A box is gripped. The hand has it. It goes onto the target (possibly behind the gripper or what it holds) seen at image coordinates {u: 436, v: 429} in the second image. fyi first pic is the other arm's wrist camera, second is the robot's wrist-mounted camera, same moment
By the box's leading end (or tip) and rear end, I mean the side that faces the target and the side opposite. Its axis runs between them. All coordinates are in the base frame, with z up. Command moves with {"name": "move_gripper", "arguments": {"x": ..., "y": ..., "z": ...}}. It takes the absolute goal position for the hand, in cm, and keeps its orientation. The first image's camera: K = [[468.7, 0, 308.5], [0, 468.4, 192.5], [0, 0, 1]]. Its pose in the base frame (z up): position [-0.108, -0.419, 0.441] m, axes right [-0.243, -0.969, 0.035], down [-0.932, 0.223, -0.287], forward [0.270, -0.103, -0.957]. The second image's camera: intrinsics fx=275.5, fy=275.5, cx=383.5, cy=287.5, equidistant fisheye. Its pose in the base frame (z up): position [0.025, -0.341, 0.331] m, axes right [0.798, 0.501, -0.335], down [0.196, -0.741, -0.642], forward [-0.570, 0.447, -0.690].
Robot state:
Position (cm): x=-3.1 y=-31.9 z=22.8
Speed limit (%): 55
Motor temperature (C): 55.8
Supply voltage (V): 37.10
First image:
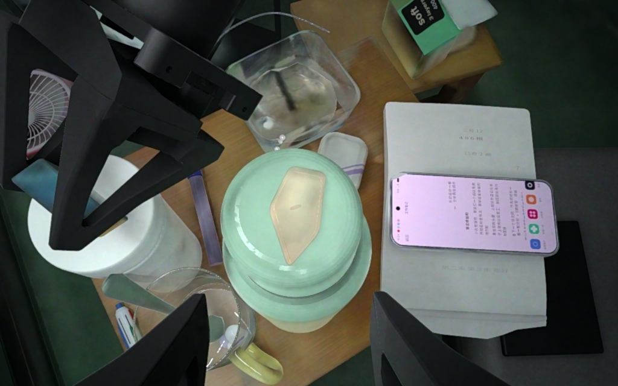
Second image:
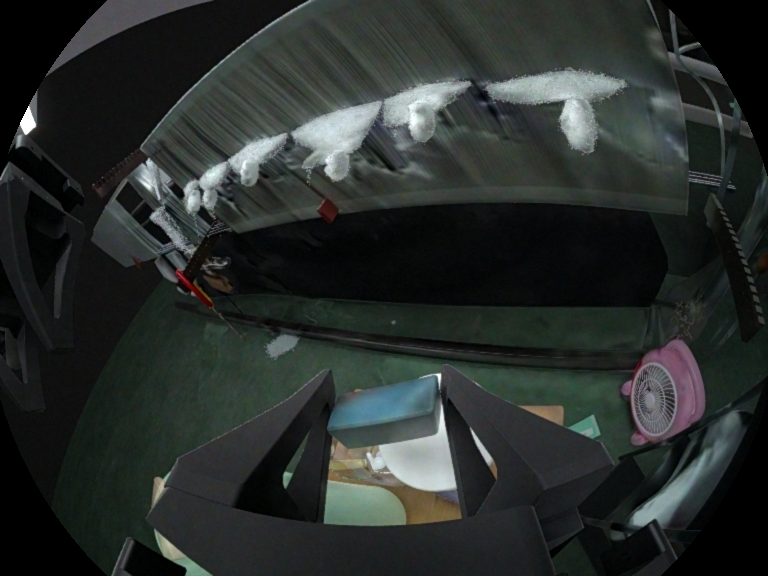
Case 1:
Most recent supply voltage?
37.10 V
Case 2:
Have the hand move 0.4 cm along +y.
{"name": "move_gripper", "arguments": {"x": -3.1, "y": -31.5, "z": 22.8}}
